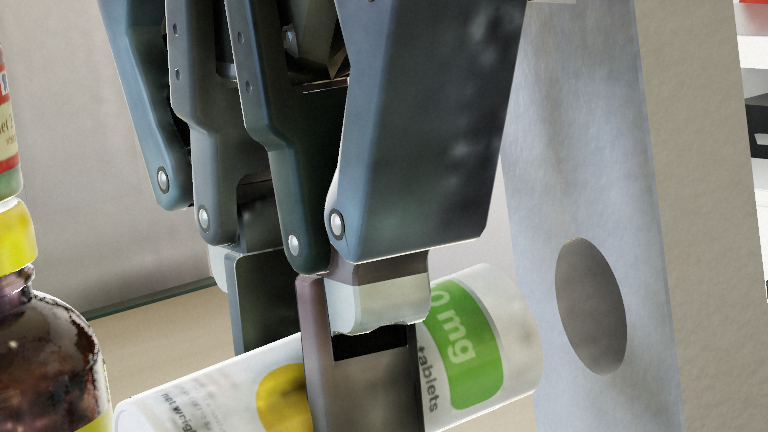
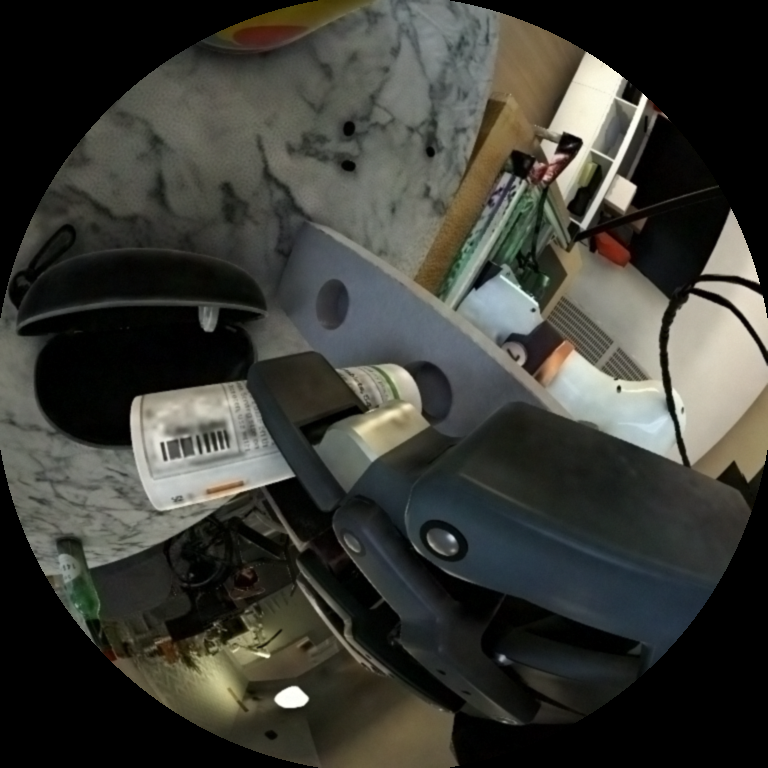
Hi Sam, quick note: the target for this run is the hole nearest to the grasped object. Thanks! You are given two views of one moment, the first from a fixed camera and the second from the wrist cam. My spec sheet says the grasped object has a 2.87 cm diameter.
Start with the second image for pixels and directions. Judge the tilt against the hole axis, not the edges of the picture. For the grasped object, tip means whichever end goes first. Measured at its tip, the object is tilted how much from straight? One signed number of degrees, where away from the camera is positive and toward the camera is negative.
-7.2°
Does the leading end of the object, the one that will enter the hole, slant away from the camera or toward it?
toward
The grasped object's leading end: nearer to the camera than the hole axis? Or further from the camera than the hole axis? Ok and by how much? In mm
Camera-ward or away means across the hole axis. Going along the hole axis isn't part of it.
Nearer, 0.2 mm
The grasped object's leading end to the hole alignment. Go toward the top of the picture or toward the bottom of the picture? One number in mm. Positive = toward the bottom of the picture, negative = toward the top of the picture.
0.5
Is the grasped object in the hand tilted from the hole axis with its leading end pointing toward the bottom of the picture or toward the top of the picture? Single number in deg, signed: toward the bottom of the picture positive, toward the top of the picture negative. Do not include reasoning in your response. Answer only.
2.3
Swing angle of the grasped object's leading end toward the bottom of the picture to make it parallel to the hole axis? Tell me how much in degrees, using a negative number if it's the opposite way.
-2.3
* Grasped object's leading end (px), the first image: (503, 329)
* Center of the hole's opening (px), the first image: (590, 306)
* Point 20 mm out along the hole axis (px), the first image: (505, 327)
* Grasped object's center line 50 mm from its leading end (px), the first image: (291, 413)
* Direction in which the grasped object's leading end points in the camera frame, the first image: [0.85, -0.31, 0.44]
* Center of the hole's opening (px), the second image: (421, 394)
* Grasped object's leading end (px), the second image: (392, 402)
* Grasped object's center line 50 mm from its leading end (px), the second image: (259, 431)
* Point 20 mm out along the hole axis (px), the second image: (392, 403)
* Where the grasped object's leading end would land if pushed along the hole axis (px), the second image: (421, 393)
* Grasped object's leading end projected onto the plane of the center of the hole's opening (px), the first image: (589, 308)
